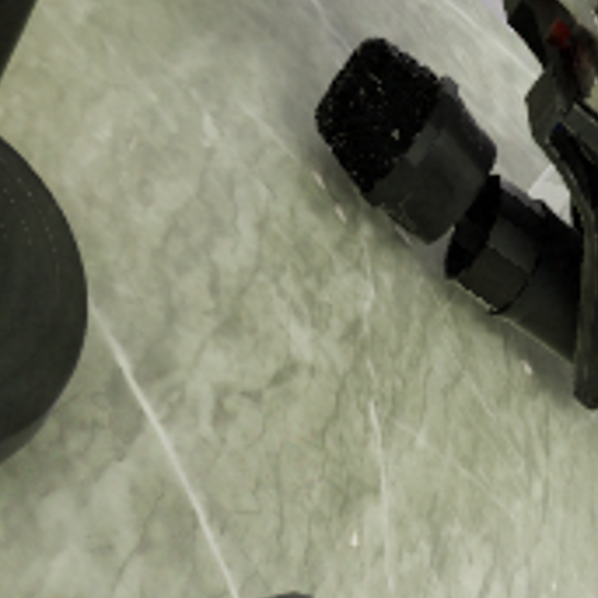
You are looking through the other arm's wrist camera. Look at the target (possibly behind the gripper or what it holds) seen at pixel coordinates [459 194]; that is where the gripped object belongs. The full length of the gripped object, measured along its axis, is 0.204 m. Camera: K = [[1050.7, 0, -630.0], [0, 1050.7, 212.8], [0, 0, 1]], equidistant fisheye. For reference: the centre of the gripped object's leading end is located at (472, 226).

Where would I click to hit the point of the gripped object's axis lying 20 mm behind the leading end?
(514, 255)
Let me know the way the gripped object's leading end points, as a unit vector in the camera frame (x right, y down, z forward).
[-0.72, -0.45, 0.53]
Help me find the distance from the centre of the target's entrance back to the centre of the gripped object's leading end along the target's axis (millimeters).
9.9
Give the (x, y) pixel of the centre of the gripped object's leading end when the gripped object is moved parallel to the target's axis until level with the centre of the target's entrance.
(452, 205)
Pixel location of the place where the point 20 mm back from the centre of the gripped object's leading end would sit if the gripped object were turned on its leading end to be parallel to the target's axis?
(509, 268)
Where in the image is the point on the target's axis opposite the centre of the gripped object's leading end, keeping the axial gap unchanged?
(479, 215)
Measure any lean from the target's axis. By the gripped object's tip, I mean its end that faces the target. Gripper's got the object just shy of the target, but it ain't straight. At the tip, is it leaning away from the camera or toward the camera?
Toward
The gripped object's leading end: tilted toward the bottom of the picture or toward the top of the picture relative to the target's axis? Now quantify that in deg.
12.2° down
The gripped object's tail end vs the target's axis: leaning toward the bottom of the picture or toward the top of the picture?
up
